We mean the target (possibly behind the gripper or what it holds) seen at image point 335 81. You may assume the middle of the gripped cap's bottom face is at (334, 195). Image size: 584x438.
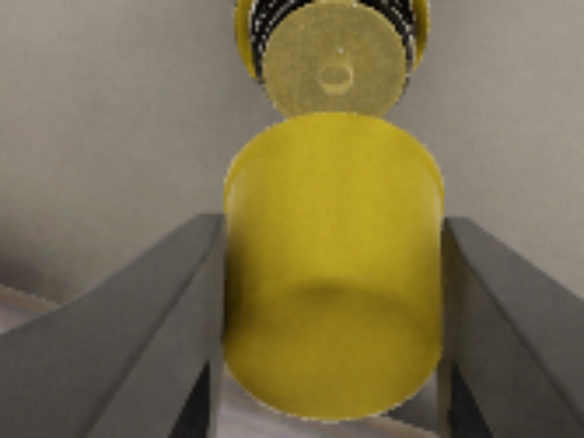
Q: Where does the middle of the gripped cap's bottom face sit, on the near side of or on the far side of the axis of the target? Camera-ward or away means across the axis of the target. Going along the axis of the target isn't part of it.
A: far side

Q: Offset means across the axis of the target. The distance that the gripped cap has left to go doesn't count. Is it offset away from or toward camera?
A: Away

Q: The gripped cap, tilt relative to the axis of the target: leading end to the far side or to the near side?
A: near side

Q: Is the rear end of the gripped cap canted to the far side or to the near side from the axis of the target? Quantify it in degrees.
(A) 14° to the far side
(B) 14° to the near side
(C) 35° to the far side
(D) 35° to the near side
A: A
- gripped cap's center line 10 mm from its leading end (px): (333, 274)
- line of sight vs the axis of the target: 25°
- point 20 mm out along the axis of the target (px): (341, 176)
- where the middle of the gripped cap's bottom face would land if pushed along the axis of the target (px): (331, 144)
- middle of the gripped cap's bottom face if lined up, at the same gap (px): (338, 127)
